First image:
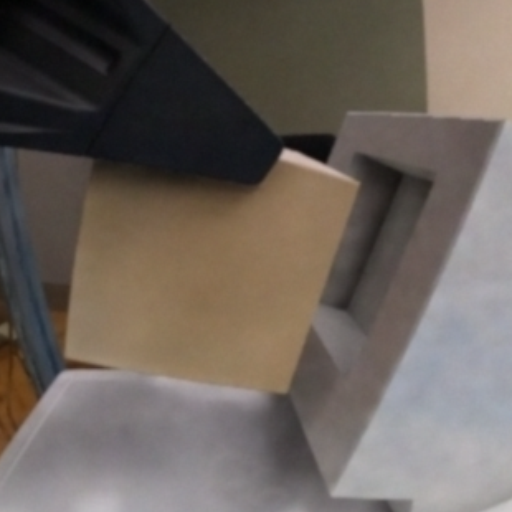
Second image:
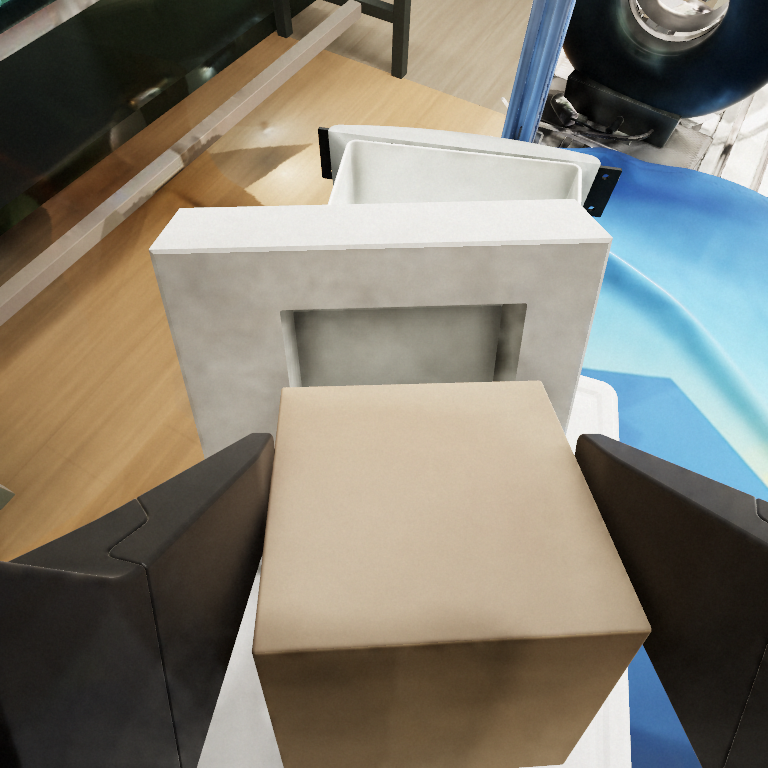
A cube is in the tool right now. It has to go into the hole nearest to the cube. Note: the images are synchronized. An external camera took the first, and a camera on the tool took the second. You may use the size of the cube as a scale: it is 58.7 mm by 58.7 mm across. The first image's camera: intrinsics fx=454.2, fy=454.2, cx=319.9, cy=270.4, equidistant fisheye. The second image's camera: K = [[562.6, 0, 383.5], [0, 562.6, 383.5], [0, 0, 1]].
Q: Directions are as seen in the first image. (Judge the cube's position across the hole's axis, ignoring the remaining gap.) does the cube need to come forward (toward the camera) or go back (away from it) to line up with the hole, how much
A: forward, 1.6 mm
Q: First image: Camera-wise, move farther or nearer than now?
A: Nearer
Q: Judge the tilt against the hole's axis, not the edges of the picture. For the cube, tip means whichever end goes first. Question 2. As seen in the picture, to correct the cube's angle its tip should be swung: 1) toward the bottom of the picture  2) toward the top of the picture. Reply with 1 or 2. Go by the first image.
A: 1
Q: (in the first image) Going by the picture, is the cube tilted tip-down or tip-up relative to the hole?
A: tip-up
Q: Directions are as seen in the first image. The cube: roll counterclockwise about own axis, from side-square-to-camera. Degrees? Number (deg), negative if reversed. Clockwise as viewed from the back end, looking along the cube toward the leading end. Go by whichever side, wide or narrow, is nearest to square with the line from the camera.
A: -15.6
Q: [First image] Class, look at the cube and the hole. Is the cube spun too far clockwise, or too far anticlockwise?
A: clockwise
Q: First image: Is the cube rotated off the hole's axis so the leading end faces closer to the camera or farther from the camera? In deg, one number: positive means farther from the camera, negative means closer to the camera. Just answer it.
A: 0.7
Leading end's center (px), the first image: (293,258)
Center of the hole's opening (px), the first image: (352,248)
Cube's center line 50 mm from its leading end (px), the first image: (128,220)
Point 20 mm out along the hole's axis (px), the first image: (293,229)
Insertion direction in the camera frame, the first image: [0.89, 0.27, 0.36]
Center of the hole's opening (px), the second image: (403,404)
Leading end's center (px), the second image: (407,470)
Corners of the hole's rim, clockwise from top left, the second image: (279,310), (527,303), (500,478), (303,486)
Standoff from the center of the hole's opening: 16.9 mm
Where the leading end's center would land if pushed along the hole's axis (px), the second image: (402,428)
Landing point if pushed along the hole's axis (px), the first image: (342,273)
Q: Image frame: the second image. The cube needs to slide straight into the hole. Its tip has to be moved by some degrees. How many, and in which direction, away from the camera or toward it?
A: 3.9 degrees, away from the camera.
